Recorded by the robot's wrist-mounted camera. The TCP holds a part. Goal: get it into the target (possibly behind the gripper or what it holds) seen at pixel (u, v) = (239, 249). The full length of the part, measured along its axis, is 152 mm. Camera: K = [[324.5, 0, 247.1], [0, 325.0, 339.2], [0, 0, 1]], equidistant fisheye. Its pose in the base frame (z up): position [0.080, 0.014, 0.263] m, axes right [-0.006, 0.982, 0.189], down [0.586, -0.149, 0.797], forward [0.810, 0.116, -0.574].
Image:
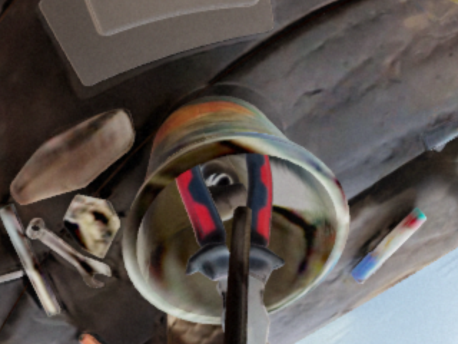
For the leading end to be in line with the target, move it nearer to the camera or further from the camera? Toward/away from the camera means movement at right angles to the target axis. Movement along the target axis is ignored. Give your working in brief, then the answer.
Leading end at (242, 212), target at (239, 249)
Gap along the axis ≈ 4.0 mm
Pushed straight in, it lands at (241, 207)
Its miss has a component of 39.4 px nearer to the camera
Scale that way ≈ 1.78 px/mm
Offset = 39.4 / 1.78 = 22.1 mm
Answer: Further

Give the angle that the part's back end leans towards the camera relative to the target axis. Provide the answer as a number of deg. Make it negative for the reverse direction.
-10

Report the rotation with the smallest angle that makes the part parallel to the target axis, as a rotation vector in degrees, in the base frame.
[-11, -13, 0]

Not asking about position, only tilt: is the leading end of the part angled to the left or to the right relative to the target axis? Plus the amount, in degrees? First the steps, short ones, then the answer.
Leading end at (242, 212)
50 mm back along its center line: (239, 318)
If it were straight, that would be at (271, 297)
The difference has a component of 37.4 px to the left
At about 3.12 px/mm, that's 37.4 / 3.12 = 12.0 mm
Its back end leans asin(12.0 / 50) = 14° that way, so its leading end points to the right
Answer: Right, 14 deg

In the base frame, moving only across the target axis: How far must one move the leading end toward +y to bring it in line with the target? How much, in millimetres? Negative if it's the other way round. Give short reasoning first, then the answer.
Move to the right ≈ -6.0 mm, along [-0.24, 0.97, 0.00]
Move further from the camera ≈ 22.1 mm, along [0.97, 0.24, 0.00]
y: -6.0 × 0.97 + 22.1 × 0.24 = -0.5 mm
Answer: -0.5

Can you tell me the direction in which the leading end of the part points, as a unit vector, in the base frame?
[-0.22, 0.19, -0.96]

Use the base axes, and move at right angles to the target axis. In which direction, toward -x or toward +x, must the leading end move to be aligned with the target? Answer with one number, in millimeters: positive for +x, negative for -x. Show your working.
Move to the right ≈ -6.0 mm, along [-0.24, 0.97, 0.00]
Move further from the camera ≈ 22.1 mm, along [0.97, 0.24, 0.00]
x: -6.0 × -0.24 + 22.1 × 0.97 = 22.9 mm
Answer: +22.9

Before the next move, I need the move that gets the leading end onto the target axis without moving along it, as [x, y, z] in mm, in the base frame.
[22.9, -0.7, 0.0]

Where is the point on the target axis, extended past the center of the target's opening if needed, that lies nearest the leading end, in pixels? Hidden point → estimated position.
(241, 254)
